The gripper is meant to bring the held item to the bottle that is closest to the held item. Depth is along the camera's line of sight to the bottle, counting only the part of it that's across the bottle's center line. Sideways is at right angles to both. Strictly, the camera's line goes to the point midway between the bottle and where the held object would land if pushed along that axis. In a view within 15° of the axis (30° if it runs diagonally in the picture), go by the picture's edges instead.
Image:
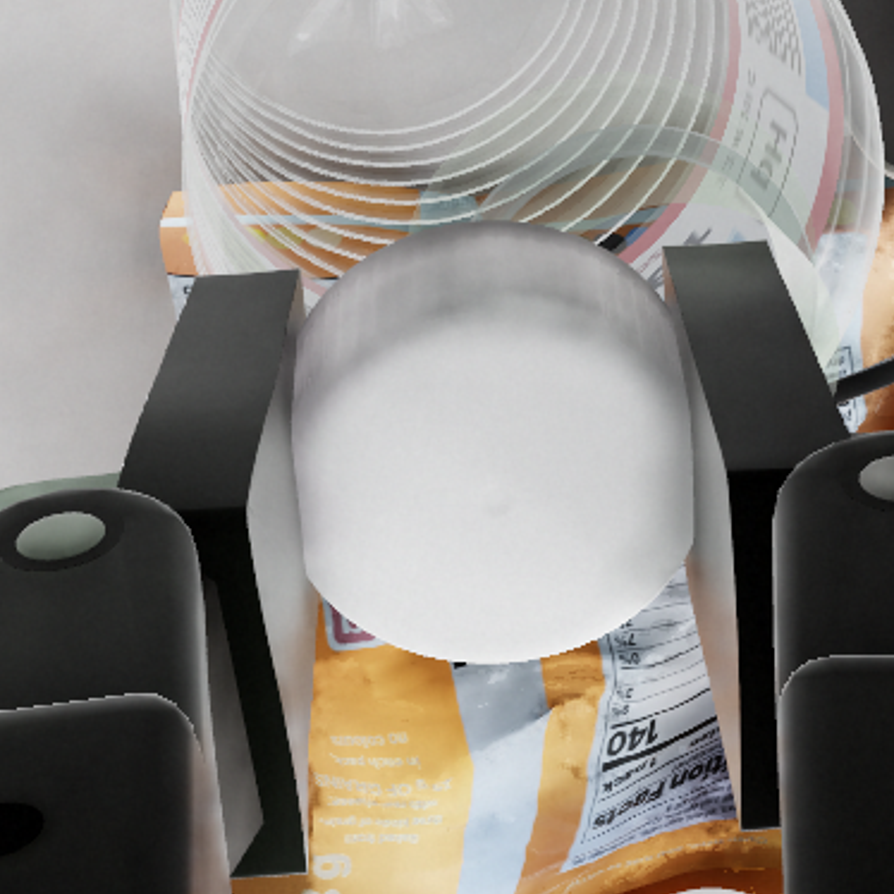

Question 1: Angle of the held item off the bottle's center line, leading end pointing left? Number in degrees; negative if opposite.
-11
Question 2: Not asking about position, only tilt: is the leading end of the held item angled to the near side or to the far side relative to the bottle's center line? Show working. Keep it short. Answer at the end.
Leading end at [489, 401]
10 mm back along its center line: [494, 490]
If it were straight, that would be at [515, 465]
The difference has a component of 13.2 px to the far side
At about 14.58 px/mm, that's 13.2 / 14.58 = 0.9 mm
Its back end leans asin(0.9 / 10) = 5° that way, so its leading end points to the near side
Final answer: near side
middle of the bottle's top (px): [634, 314]
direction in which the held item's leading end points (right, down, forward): [-0.05, -0.42, 0.90]
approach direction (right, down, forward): [-0.18, -0.26, 0.95]
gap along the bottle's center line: 11.9 mm
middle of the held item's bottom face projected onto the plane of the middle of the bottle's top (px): [461, 336]
